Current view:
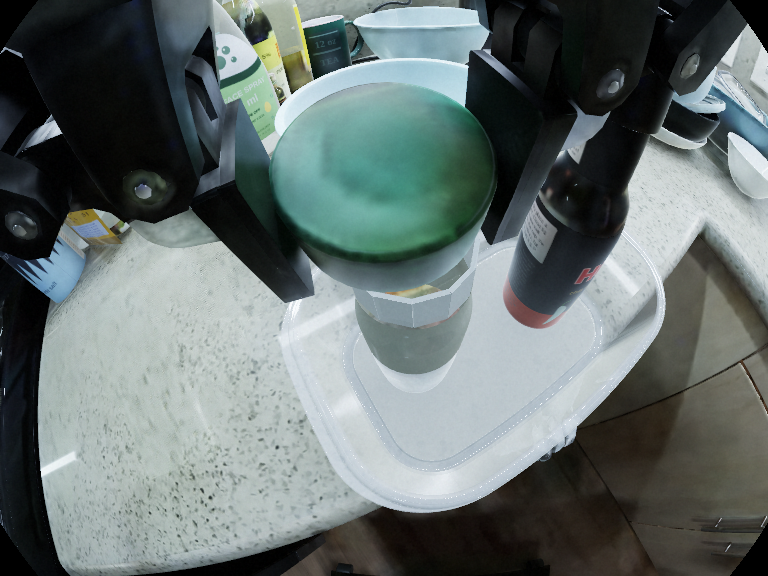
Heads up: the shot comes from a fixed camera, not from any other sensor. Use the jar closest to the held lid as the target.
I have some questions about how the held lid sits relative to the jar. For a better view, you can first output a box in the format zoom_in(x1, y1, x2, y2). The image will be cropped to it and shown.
zoom_in(170, 90, 540, 460)
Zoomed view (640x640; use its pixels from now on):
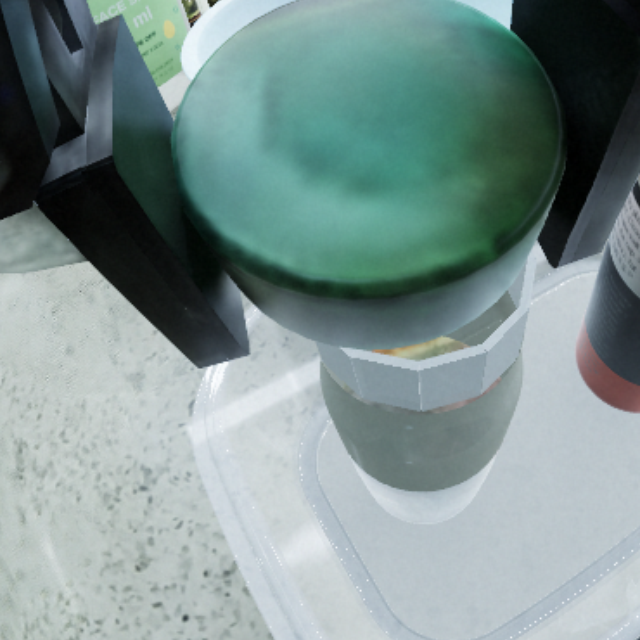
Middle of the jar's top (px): [415, 262]
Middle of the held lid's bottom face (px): [374, 190]
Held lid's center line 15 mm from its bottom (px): [367, 113]
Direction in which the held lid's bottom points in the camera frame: [0.06, 0.28, 0.96]
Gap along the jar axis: 16.7 mm
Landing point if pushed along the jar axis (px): [386, 272]
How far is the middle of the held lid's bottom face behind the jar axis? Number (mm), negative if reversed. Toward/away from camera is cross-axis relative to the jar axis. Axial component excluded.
-1.3
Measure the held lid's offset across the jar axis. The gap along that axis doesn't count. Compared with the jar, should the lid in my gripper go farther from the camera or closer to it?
It should go farther from the camera.
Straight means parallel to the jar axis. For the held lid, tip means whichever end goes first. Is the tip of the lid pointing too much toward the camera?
No
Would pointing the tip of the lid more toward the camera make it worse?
No
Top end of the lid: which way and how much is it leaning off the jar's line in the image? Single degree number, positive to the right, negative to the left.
2°
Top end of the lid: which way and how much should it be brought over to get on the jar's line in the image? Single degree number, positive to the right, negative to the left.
-2°
